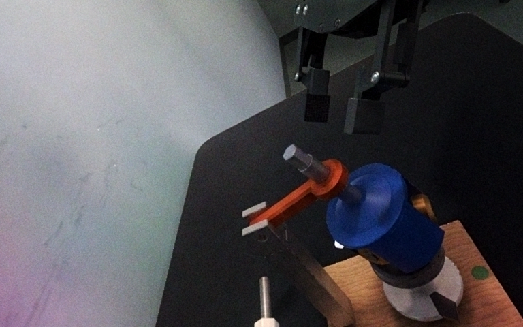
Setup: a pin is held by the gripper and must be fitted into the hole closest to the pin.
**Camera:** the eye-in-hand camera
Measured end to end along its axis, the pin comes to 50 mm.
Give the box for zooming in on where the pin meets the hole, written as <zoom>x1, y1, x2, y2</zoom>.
<zoom>200, 187, 340, 327</zoom>
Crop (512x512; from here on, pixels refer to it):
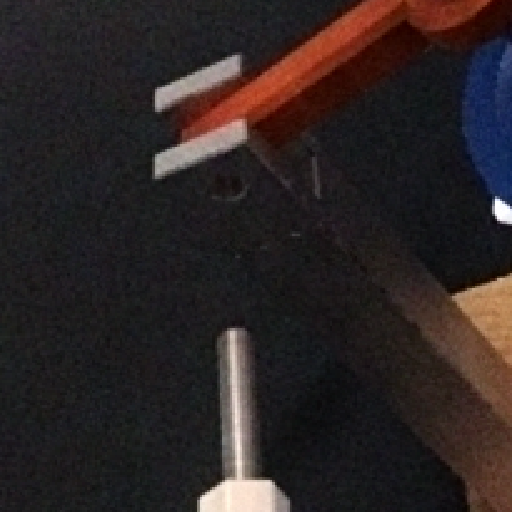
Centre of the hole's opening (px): [227, 188]
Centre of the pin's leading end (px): [235, 334]
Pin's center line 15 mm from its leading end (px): [239, 416]
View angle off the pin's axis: 59 deg
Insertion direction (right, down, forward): [-0.03, -0.64, 0.77]
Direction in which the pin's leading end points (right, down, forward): [-0.04, -0.64, 0.76]
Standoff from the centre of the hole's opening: 25.6 mm
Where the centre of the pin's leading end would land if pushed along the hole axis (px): [230, 213]
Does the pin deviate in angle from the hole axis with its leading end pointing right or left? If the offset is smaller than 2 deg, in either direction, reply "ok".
ok
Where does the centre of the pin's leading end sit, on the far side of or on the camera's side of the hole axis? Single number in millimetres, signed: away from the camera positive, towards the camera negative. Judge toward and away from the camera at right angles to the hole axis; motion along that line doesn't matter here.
7.5
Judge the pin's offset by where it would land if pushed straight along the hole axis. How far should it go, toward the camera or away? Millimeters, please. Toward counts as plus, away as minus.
+7.5 mm
